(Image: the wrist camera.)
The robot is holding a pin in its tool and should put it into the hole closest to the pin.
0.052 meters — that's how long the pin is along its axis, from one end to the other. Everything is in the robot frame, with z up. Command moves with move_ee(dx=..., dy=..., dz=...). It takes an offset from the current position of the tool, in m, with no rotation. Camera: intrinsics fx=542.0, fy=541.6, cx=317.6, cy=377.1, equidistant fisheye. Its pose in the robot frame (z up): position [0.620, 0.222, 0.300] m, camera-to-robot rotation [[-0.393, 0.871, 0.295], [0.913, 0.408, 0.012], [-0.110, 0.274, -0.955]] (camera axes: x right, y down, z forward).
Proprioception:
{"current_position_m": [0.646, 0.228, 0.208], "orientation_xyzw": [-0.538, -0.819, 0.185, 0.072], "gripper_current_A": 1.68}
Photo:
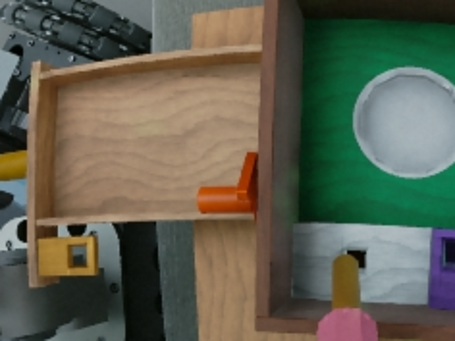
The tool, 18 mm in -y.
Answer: move_ee(dx=0.000, dy=-0.018, dz=0.000)
